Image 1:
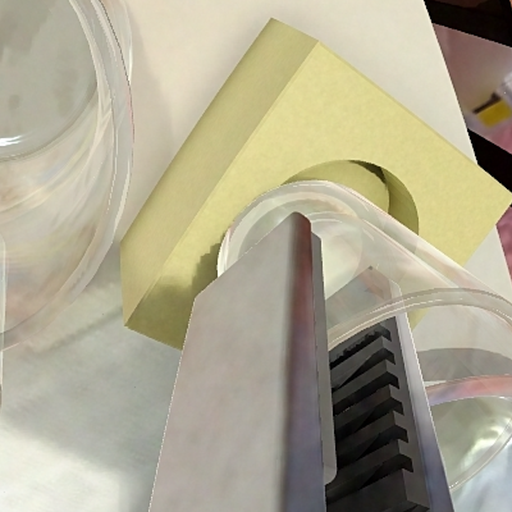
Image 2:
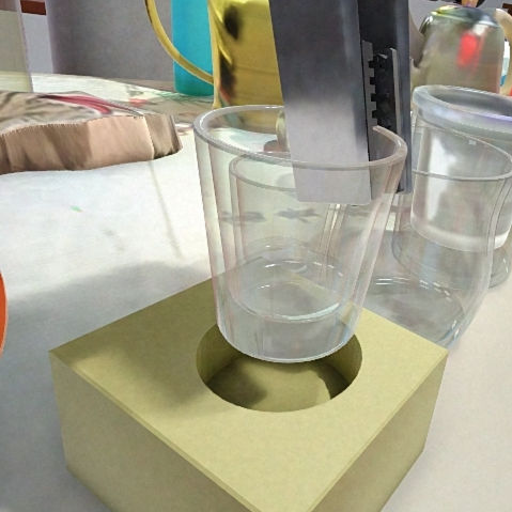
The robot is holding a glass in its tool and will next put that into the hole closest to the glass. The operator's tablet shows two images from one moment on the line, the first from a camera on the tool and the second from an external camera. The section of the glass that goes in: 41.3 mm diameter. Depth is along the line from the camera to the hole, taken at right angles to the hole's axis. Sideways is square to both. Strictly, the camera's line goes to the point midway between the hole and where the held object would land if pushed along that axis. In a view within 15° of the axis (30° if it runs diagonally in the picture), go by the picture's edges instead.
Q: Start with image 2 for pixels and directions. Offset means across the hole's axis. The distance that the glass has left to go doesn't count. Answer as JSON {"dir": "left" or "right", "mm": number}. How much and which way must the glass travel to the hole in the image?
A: {"dir": "left", "mm": 1.1}
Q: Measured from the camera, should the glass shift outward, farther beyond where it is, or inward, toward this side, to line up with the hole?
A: Inward
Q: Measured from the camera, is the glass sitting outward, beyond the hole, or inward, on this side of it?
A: Outward
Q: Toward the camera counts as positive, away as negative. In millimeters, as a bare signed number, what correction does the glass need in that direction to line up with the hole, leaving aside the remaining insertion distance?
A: 9.0
